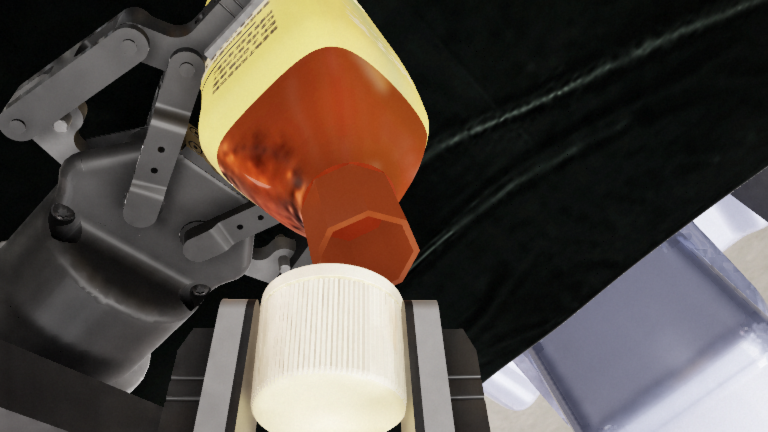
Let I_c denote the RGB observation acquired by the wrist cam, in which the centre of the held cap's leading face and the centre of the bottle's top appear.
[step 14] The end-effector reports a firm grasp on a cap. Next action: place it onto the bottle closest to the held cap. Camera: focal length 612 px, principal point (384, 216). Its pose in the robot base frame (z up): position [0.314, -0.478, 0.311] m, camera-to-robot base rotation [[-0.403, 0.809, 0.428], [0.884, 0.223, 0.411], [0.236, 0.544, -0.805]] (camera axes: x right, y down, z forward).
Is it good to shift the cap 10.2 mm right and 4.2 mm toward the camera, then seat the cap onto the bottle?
No. Tilt the cap's tail end 14° right and 9° toward the camera, pivoting on its leading end. Then make that move, and slide it straight on.
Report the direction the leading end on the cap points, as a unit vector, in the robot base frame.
[-0.27, 0.10, -0.96]
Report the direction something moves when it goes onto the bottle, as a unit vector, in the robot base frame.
[0.00, 0.00, -1.00]
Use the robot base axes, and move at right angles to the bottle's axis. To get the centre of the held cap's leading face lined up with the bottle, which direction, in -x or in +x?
-x
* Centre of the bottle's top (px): (367, 256)
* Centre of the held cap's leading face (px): (333, 305)
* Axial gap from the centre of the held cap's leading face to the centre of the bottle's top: 7.2 mm
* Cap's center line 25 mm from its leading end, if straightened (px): (356, 394)
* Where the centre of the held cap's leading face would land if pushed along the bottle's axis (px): (328, 284)
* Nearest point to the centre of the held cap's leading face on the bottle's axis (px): (374, 276)
